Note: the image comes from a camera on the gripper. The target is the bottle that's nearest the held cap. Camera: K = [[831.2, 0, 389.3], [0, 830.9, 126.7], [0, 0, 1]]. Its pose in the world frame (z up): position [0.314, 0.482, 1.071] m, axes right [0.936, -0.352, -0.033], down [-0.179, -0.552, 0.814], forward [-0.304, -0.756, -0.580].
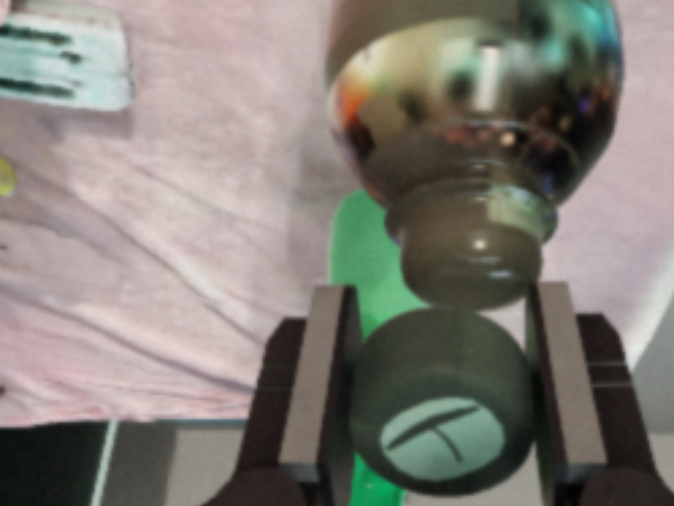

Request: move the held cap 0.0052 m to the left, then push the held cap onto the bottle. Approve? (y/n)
No. That move goes the wrong way. Tilt the held cap's rear end 27° further from the camera, pivoting on its leading end. Shift the held cap 0.0052 m to the right. Then guide it straight on.
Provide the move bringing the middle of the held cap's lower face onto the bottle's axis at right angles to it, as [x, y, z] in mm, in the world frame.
[4.9, -1.7, 0.0]
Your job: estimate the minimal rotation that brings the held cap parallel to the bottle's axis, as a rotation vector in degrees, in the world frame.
[25, -8, 0]
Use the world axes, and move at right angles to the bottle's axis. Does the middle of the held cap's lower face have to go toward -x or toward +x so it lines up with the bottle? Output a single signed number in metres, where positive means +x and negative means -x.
0.0049
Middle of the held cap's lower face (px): (442, 368)
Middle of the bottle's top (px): (471, 295)
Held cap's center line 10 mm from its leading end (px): (443, 413)
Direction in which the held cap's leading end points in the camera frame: [0.05, -0.47, 0.88]
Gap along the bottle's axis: 0.0134 m
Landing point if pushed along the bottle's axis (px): (442, 295)
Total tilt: 27°
